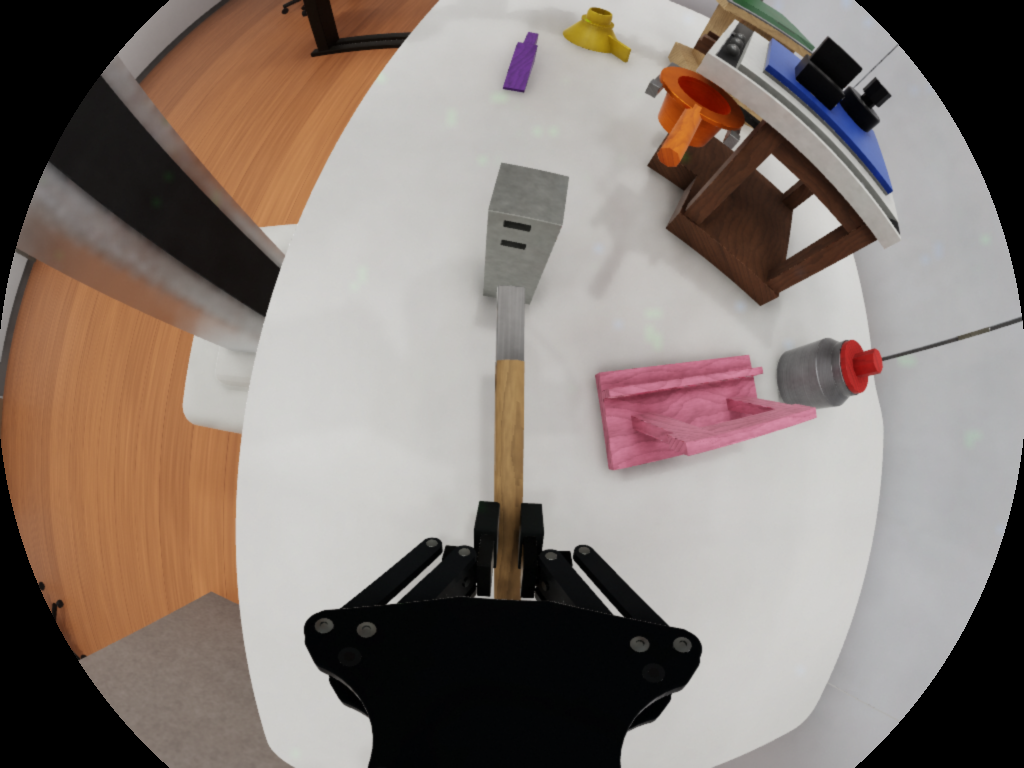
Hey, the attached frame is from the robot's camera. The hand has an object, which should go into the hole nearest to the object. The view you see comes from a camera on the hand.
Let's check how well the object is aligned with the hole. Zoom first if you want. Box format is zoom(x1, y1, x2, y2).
zoom(400, 200, 610, 410)
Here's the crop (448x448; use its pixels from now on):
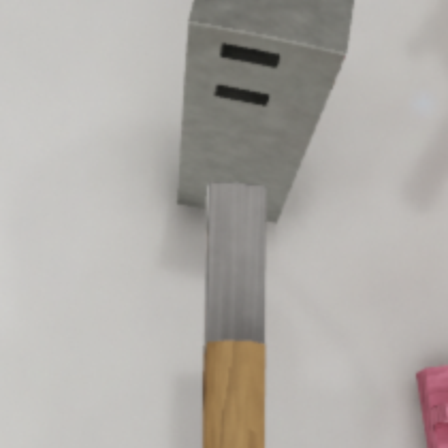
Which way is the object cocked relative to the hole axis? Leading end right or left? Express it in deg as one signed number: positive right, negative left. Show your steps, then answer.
Leading end at [236, 185]
30 mm back along its center line: [234, 355]
If it were straight, that would be at [204, 349]
The difference has a component of 30.3 px right
At about 6.01 px/mm, that's 30.3 / 6.01 = 5.0 mm
Its back end leans asin(5.0 / 30) = 10° that way, so its leading end points left
=> -10
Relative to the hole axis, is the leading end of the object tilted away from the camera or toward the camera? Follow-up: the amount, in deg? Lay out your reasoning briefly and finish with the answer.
If it were straight, the object would be seen about 65° from end-on
It's seen about 71° from end-on
Its back end leans 71 - 65 = 6° away from the camera, so its leading end points toward the camera
=> 6° toward
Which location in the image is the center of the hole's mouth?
[249, 55]
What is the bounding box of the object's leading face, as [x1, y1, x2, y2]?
[206, 180, 266, 190]
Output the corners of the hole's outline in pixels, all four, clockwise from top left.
[221, 42], [280, 54], [277, 68], [219, 56]
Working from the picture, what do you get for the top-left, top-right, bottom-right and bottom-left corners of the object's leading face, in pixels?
[209, 180], [266, 184], [262, 190], [206, 187]
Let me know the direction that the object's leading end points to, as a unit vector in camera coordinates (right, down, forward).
[0.01, -1.00, 0.05]
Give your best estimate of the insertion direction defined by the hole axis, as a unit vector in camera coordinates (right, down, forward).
[0.17, -0.97, 0.16]
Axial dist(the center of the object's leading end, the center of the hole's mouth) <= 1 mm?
no
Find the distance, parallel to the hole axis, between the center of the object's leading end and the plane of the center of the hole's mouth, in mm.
28.5 mm
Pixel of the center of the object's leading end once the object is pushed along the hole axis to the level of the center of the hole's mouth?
[262, 55]
